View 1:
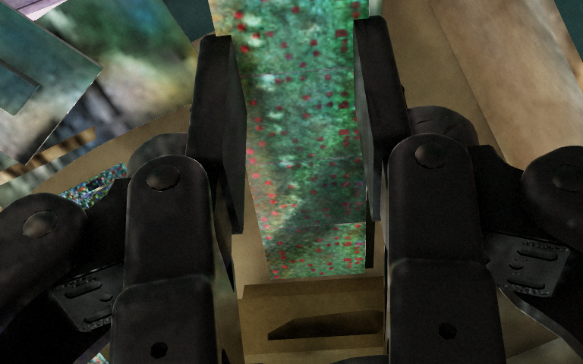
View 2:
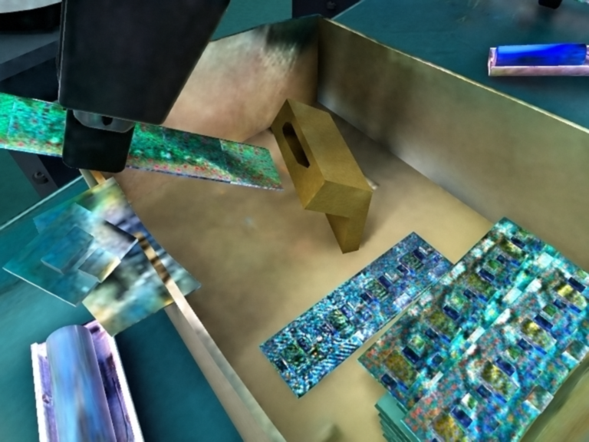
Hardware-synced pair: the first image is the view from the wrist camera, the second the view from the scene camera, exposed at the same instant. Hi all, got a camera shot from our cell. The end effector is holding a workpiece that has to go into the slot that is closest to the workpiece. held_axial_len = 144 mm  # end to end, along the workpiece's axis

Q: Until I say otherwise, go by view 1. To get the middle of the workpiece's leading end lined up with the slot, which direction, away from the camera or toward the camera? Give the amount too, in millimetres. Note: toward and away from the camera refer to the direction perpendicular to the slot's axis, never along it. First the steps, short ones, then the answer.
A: View 1: leading end at (321, 271), slot at (326, 324)
View 2: leading end at (273, 169), slot at (294, 145)
Let g be the gap along the axis, d the offset away from view 1's camera, and s the offset to the right in view 1
s ≈ -0.1 mm
In view 1 it looks 17.1 mm out along the axis: 0.39 g + 0.92 d = 17.1
In view 2 it looks 7.3 mm out along the axis: 0.85 g + 0.27 d + 0.45 s = 7.3
Solving: g = 3.2 mm, d = 17.2 mm
So: toward, 17.2 mm
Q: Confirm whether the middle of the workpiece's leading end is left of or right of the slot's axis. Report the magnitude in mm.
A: left, 0.1 mm
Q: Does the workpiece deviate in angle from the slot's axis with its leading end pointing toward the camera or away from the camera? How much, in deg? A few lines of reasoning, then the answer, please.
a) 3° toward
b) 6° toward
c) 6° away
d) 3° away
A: If it were straight, the workpiece would be seen about 28° from end-on
It's seen about 31° from end-on
Its tail end leans 31 - 28 = 3° away from the camera, so its leading end points toward the camera
So: a
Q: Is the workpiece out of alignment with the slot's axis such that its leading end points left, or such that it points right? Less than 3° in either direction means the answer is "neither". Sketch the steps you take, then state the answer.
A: Leading end at (321, 271)
50 mm back along its center line: (312, 171)
If it were straight, that would be at (314, 179)
The difference has a component of 1.2 px left
At about 3.84 px/mm, that's 1.2 / 3.84 = 0.3 mm
Its tail end leans asin(0.3 / 50) = 0° that way
So: neither
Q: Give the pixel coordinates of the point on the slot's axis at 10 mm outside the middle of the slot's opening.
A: (325, 311)
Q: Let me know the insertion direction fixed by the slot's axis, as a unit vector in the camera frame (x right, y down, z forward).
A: [0.08, 0.60, 0.80]
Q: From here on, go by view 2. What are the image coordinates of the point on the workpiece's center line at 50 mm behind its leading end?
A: (178, 152)
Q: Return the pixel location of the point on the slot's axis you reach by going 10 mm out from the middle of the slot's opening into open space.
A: (278, 141)
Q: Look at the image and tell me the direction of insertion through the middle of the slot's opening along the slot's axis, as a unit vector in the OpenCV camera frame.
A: [0.82, 0.13, 0.56]
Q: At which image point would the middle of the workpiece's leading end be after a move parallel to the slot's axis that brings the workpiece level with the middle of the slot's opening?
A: (278, 170)
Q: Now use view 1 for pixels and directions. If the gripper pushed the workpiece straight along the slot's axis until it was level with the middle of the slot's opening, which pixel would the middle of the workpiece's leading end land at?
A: (322, 275)
